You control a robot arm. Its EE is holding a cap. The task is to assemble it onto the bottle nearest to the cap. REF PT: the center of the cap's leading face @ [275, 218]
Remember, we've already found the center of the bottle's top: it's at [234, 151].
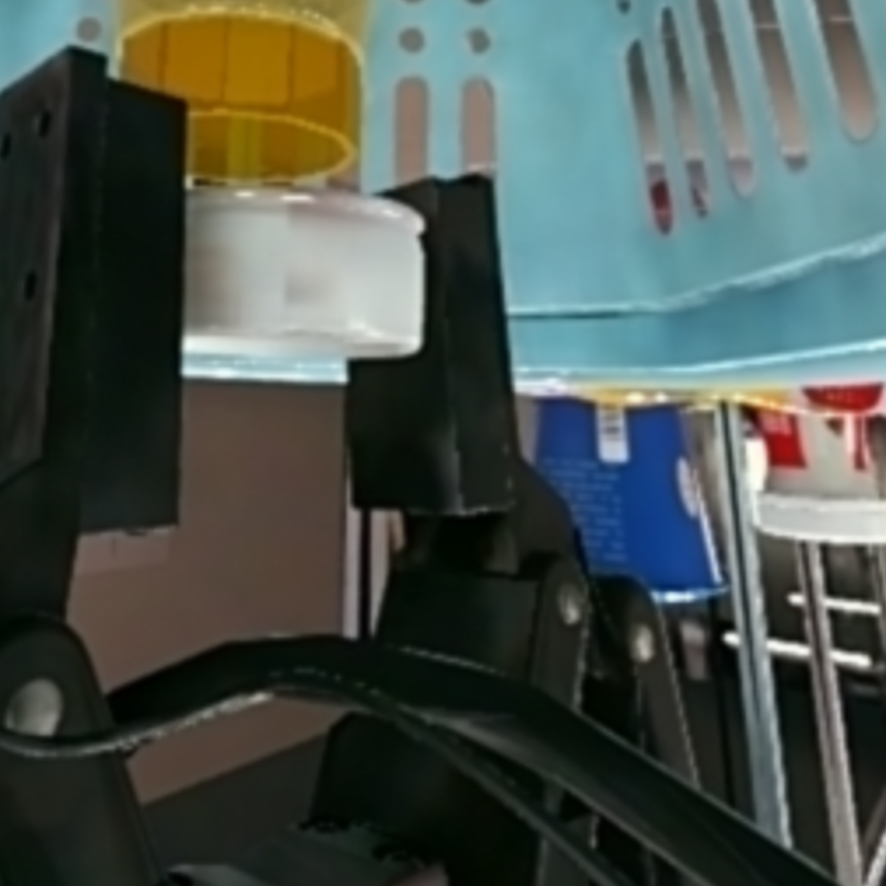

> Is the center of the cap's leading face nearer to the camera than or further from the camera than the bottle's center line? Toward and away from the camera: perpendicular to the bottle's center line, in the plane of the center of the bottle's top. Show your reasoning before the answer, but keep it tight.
Leading end at [275, 218], bottle at [234, 151]
Gap along the axis ≈ 8.3 mm
Pushed straight on, it lands at [278, 159]
Its miss has a component of 5.7 px further from the camera
Scale that way ≈ 2.09 px/mm
Offset = 5.7 / 2.09 = 2.7 mm
Answer: further

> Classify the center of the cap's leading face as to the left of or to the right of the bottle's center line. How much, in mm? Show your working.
Leading end at [275, 218], bottle at [234, 151]
Gap along the axis ≈ 8.3 mm
Pushed straight on, it lands at [278, 159]
Its miss has a component of 43.8 px to the right
Scale that way ≈ 7.4 px/mm
Offset = 43.8 / 7.4 = 5.9 mm
Answer: 5.9 mm right

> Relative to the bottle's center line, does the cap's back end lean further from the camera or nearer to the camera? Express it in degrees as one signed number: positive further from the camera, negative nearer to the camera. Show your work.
If it were straight, the cap would be seen about 78° from end-on
It's seen about 78° from end-on
Its back end leans 78 - 78 = 0°
Answer: 0

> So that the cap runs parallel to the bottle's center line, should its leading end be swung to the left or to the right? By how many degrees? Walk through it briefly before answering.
Leading end at [275, 218]
10 mm back along its center line: [272, 293]
If it were straight, that would be at [272, 293]
The difference has a component of 0.1 px to the right
At about 7.66 px/mm, that's 0.1 / 7.66 = 0.0 mm
Its back end leans asin(0.0 / 10) = 0° that way
Answer: 0 deg
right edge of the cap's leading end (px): [420, 224]
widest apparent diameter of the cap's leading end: 294 px
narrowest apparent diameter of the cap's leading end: 61 px
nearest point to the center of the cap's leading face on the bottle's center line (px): [231, 212]
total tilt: 1 deg
